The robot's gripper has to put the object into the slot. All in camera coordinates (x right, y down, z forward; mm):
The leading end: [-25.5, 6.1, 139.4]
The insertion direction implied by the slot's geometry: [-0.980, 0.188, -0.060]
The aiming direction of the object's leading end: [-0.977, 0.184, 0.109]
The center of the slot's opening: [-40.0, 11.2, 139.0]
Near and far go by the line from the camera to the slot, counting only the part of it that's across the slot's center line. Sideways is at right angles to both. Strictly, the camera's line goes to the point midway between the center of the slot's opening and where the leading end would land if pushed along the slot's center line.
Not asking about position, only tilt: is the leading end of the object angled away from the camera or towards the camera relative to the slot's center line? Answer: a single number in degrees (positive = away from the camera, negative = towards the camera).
10
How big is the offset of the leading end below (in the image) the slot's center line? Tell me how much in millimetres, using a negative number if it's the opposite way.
-2.3
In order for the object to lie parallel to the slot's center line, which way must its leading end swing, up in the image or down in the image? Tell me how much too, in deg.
0 degrees
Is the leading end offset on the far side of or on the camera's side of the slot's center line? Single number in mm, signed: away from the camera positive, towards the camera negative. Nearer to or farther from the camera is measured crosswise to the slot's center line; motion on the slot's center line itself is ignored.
-0.5
